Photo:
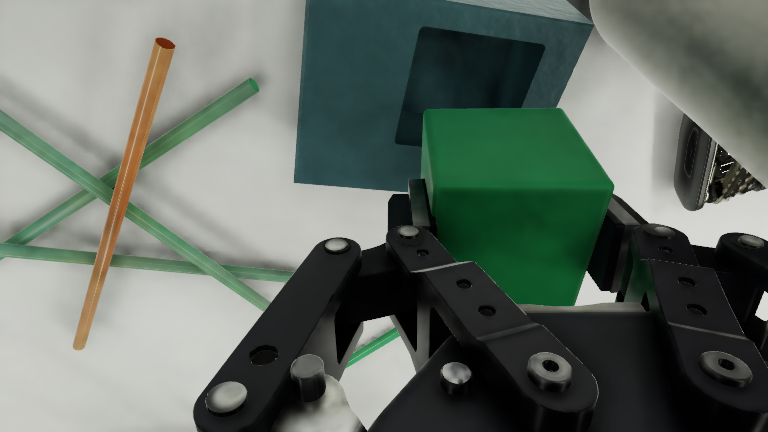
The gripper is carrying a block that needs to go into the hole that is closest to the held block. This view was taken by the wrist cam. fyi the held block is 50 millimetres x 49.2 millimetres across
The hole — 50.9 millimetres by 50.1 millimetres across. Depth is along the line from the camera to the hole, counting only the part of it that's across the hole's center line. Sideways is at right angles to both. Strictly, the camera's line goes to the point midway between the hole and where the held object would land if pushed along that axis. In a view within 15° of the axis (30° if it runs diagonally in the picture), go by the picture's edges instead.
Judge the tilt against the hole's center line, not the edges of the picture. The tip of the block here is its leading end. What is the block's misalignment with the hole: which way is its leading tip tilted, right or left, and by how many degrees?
Right, 3.0 degrees
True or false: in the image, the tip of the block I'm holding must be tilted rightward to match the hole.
False
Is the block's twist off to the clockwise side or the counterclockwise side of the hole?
counterclockwise
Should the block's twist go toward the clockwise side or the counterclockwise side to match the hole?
clockwise
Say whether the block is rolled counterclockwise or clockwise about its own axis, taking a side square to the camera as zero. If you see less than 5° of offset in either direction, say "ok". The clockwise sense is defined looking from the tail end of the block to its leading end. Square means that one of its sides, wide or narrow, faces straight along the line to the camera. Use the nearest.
clockwise
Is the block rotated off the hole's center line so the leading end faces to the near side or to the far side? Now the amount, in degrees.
6.6° to the far side
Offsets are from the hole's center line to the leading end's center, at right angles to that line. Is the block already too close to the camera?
No
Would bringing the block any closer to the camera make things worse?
No
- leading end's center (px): (484, 167)
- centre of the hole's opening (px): (465, 97)
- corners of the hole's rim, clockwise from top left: (420, 25), (546, 44), (502, 155), (393, 143)
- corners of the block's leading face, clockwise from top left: (423, 107), (563, 106), (537, 218), (418, 219)
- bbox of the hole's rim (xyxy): [393, 25, 546, 155]
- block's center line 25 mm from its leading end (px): (496, 205)
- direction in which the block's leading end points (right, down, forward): [0.01, -0.61, 0.79]
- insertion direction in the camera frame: [-0.09, -0.66, 0.74]
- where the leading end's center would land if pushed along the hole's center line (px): (468, 128)
